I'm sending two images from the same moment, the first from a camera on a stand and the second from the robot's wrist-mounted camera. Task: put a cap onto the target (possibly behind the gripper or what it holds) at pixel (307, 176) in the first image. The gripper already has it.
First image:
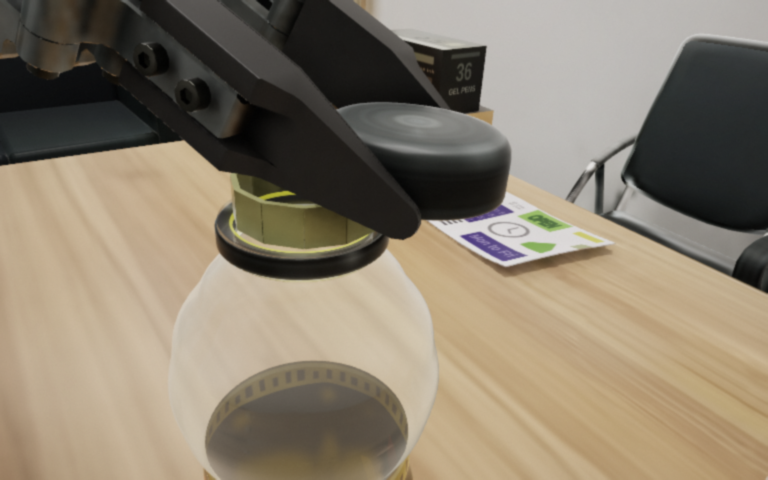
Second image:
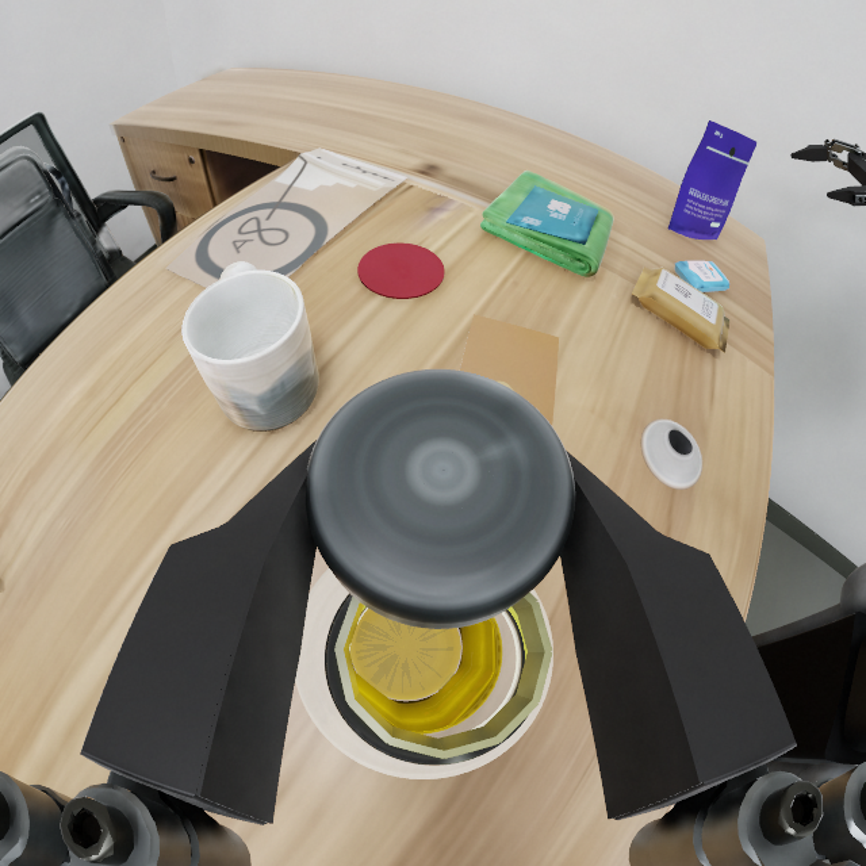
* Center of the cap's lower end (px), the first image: (409, 182)
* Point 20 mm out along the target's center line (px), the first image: (306, 89)
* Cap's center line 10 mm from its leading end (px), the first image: (415, 137)
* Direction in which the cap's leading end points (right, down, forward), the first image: [-0.11, 0.90, 0.43]
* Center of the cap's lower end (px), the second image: (438, 505)
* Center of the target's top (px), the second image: (447, 654)
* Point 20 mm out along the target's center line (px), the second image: (470, 658)
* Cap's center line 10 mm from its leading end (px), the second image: (441, 480)
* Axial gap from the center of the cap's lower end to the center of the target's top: 3.0 mm
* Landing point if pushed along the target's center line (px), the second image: (436, 510)
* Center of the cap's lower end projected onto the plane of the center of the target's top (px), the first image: (408, 195)
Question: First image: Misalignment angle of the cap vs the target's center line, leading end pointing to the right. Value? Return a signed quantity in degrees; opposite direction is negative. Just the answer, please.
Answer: -3.7
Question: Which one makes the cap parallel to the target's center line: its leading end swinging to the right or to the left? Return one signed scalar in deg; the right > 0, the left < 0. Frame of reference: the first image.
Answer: 3.7
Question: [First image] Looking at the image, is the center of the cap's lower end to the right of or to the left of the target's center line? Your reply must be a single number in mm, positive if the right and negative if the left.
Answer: 22.6
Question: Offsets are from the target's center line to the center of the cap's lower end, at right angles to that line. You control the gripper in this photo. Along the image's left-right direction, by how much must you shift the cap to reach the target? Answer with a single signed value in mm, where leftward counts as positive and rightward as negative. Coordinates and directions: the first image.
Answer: +22.6 mm
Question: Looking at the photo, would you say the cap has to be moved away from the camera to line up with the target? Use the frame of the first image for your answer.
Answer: Yes
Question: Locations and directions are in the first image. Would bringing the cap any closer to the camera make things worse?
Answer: Yes
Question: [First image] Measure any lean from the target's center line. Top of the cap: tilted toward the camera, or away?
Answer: Away
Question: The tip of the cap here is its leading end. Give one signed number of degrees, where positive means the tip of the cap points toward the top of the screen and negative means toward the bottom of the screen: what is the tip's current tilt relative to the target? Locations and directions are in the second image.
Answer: -2.4
